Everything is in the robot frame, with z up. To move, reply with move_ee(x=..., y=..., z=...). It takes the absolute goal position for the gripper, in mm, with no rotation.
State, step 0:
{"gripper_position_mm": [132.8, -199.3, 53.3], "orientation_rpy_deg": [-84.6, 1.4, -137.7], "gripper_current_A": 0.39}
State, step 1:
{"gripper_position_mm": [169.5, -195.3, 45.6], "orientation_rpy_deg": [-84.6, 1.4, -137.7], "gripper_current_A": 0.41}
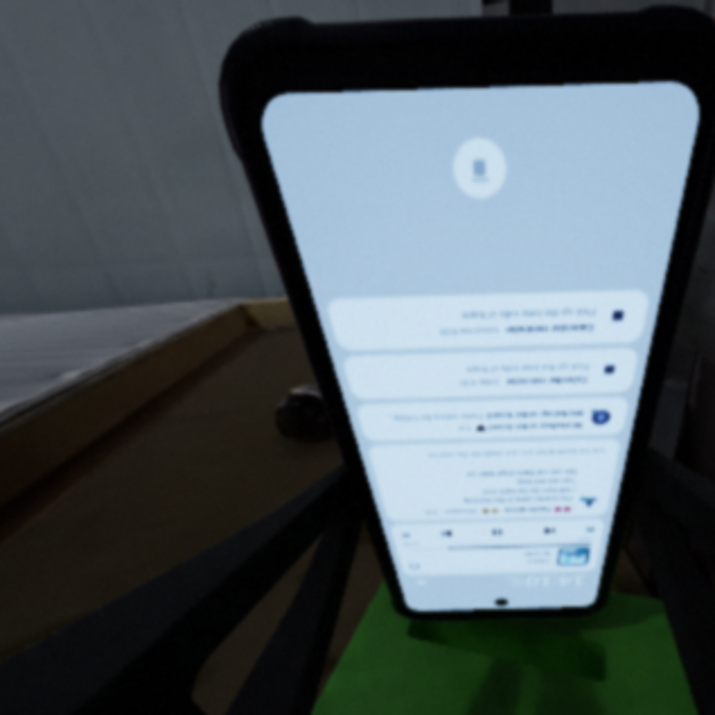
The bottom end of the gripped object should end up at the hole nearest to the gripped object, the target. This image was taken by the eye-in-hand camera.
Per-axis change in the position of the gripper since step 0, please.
[36.7, 4.0, -7.7]
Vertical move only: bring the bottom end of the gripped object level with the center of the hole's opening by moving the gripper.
move_ee(x=169.5, y=-195.3, z=26.8)
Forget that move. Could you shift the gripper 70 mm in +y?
move_ee(x=169.5, y=-125.3, z=45.6)
